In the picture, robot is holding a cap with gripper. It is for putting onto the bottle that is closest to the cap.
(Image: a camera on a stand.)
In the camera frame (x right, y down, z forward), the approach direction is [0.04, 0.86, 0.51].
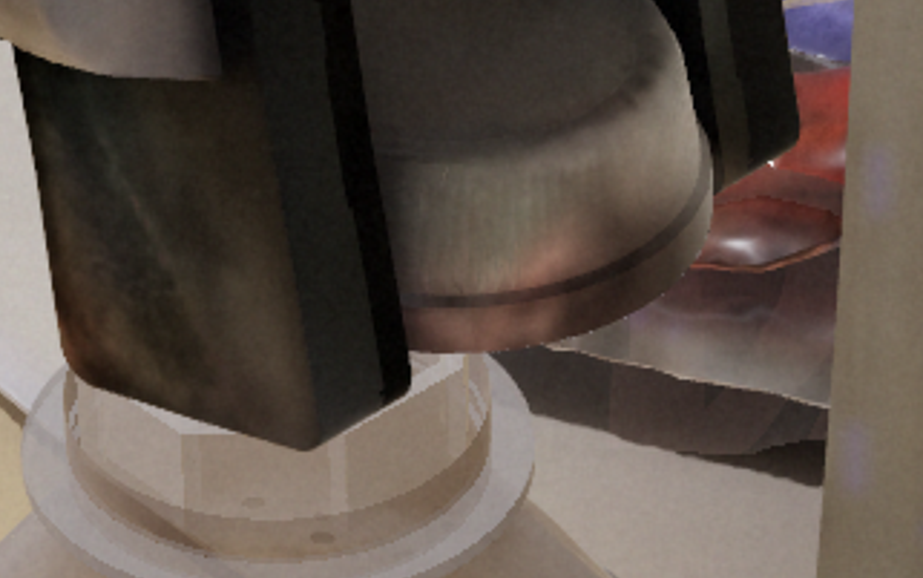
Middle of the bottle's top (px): [274, 317]
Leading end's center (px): [458, 208]
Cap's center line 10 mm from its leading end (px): [453, 61]
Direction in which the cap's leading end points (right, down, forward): [0.06, 0.87, 0.50]
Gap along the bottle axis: 0.0087 m
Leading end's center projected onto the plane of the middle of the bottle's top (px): [460, 330]
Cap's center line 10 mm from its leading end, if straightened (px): [457, 63]
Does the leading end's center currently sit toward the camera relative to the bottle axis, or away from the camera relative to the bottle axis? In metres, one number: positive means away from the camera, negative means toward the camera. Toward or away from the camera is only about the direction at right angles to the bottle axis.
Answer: -0.0017
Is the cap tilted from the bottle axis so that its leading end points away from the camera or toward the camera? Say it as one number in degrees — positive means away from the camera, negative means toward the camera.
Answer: -1
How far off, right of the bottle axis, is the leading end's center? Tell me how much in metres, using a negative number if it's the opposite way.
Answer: 0.0110
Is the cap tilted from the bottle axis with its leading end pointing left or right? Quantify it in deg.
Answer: Right, 1°
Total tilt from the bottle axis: 1°
